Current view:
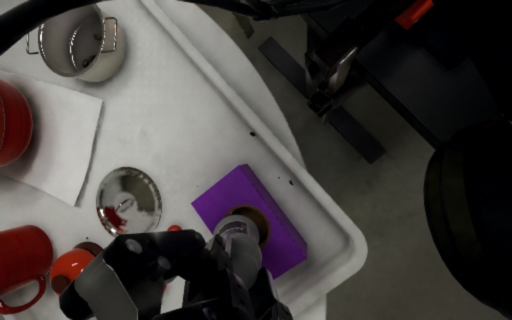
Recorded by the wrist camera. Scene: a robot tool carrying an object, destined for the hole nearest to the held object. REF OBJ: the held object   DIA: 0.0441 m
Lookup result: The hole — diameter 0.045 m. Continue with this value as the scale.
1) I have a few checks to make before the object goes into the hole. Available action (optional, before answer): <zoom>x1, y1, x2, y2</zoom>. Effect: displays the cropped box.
<zoom>160, 170, 290, 300</zoom>
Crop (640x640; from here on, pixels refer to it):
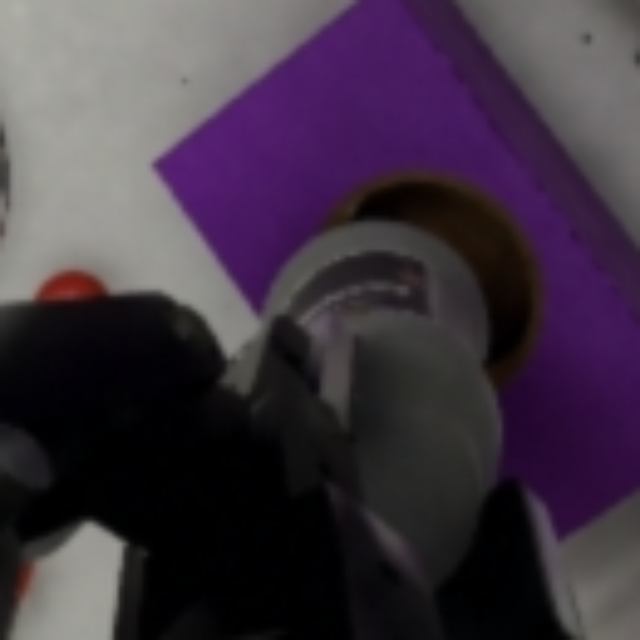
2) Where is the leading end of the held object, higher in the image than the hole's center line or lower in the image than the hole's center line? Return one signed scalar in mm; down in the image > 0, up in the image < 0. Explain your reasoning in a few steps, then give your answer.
Leading end at [375, 330], hole at [422, 291]
Gap along the axis ≈ 11.7 mm
Pushed straight in, it lands at [392, 310]
Its miss has a component of 21.5 px down in the image
Scale that way ≈ 4.85 px/mm
Offset = 21.5 / 4.85 = 4.4 mm
So: 4.4
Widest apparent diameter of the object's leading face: 229 px
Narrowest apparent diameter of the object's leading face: 219 px
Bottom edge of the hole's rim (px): [423, 400]
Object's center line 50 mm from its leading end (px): [377, 448]
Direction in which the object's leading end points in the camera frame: [-0.09, -0.04, 1.00]
